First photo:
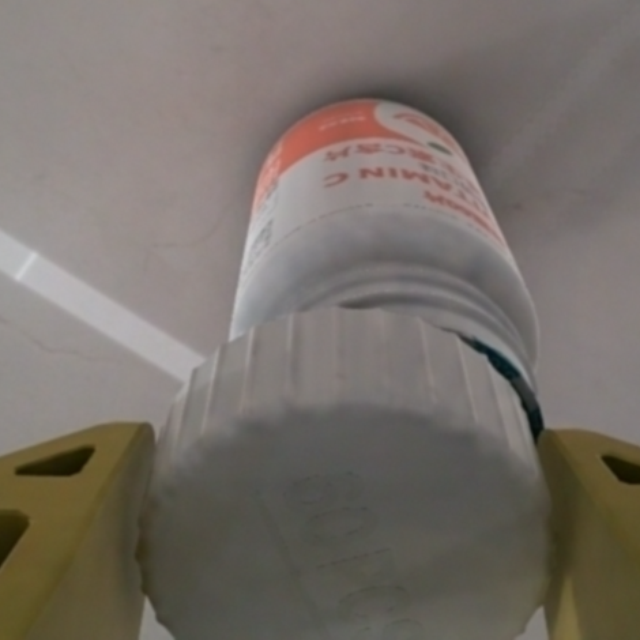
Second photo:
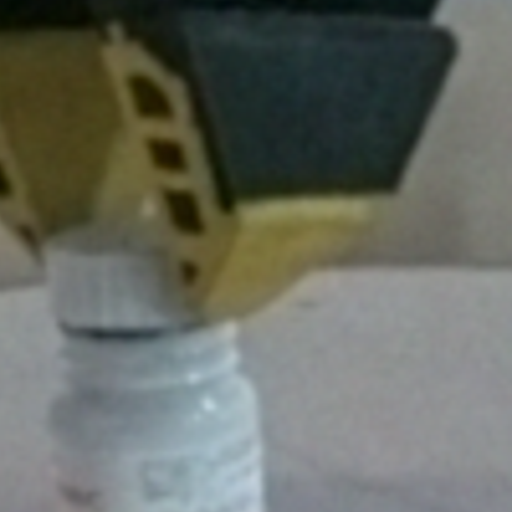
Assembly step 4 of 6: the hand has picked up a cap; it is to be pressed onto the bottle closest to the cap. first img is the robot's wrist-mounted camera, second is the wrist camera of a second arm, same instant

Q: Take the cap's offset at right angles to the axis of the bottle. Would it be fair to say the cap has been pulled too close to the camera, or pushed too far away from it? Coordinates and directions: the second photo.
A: pulled
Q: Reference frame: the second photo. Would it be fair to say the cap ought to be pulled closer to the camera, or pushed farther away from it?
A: pushed
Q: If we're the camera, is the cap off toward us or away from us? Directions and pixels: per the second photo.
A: toward us
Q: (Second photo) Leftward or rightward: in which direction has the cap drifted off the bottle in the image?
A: Rightward
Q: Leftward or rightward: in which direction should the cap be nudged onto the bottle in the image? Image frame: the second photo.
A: Leftward
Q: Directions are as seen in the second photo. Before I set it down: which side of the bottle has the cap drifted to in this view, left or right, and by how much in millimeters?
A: Right, 2.3 millimeters
